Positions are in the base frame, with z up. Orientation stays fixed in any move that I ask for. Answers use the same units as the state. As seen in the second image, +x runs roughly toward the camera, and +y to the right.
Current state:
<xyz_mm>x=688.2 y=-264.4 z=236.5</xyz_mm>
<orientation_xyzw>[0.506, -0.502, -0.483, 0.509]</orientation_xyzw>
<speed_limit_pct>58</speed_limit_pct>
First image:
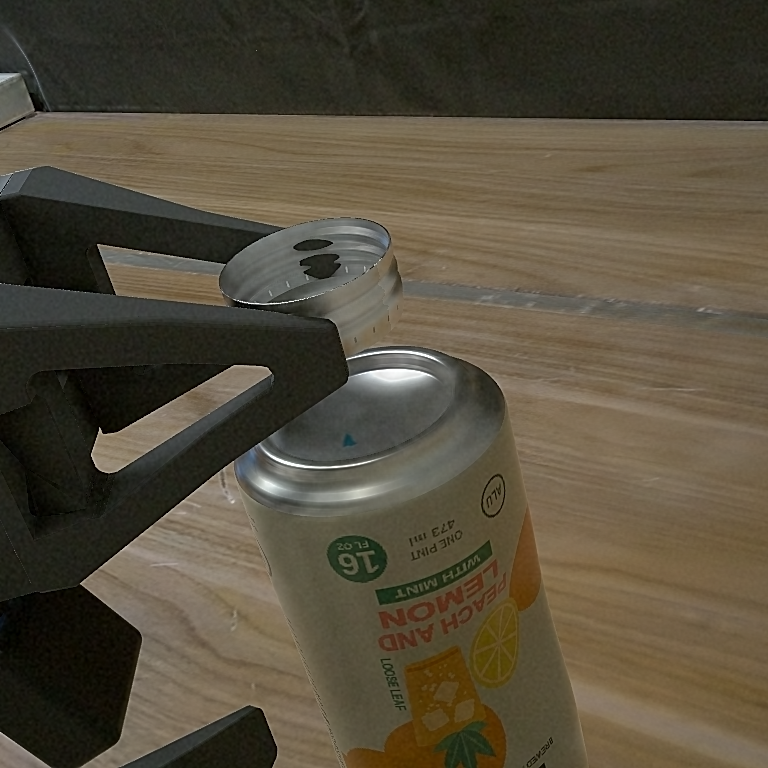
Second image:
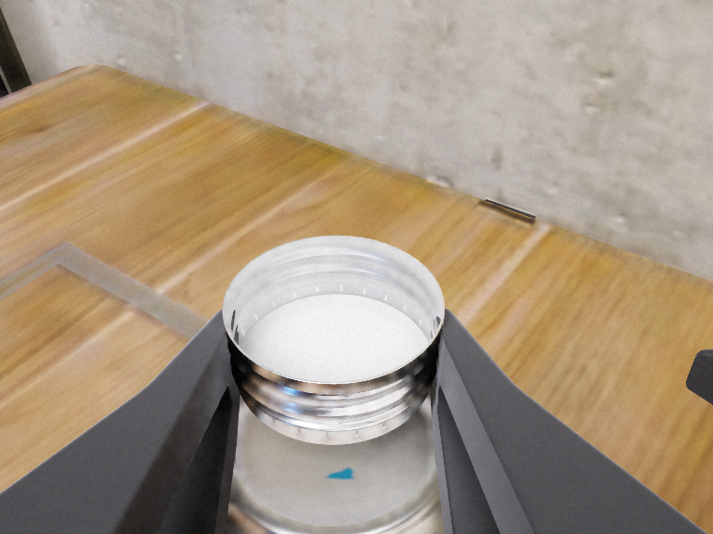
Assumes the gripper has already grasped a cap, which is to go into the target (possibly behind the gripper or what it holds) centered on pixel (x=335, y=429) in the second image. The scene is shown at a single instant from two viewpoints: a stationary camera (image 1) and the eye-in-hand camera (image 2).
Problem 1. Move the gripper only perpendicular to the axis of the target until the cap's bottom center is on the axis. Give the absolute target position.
x=685.5 y=-265.3 z=236.5
